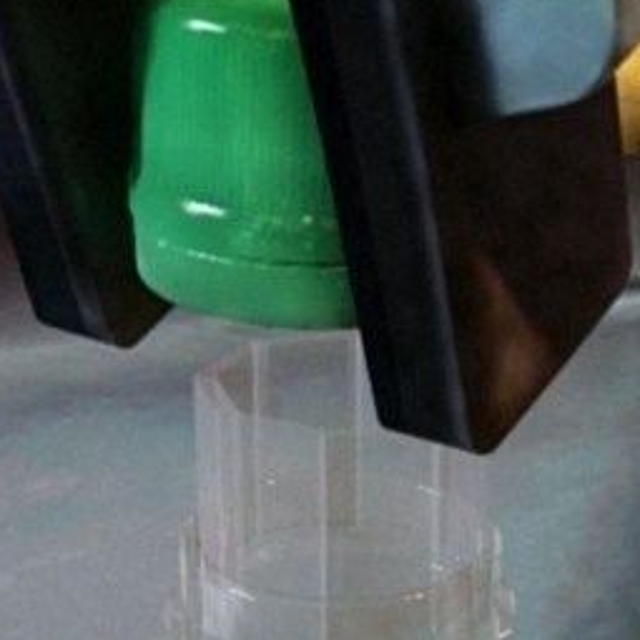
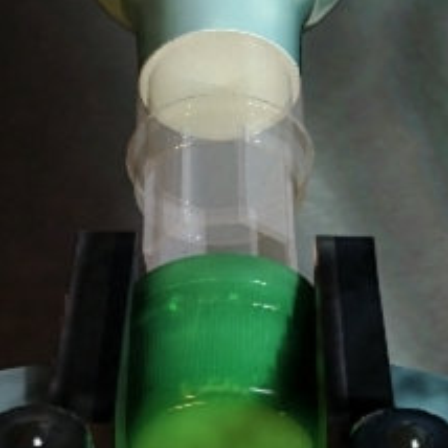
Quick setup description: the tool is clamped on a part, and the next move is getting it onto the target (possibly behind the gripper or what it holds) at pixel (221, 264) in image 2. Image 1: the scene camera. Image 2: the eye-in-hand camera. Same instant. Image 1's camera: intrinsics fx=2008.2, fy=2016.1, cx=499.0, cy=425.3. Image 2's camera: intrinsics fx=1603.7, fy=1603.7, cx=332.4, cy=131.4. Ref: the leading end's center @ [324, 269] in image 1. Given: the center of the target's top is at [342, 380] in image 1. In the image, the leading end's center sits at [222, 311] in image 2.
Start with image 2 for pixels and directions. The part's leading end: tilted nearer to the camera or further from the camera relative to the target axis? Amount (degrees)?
0 degrees
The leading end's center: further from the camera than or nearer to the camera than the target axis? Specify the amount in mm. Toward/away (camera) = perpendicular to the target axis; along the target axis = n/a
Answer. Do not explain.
Nearer, 2 mm
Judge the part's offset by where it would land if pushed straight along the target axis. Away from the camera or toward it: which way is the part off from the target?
toward
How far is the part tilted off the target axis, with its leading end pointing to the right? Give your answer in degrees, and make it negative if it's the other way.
1
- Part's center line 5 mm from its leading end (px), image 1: [325, 197]
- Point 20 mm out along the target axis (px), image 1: [341, 101]
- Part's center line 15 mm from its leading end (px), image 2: [222, 415]
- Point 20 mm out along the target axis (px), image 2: [223, 397]
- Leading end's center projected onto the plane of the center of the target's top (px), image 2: [221, 255]
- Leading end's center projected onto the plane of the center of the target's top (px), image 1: [325, 389]
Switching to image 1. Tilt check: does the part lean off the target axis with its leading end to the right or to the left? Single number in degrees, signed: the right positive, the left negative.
-1
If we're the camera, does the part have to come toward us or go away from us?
away from us
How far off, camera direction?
2 mm too close to the camera.
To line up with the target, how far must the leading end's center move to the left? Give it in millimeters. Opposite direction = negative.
-1
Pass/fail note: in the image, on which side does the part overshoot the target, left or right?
Left
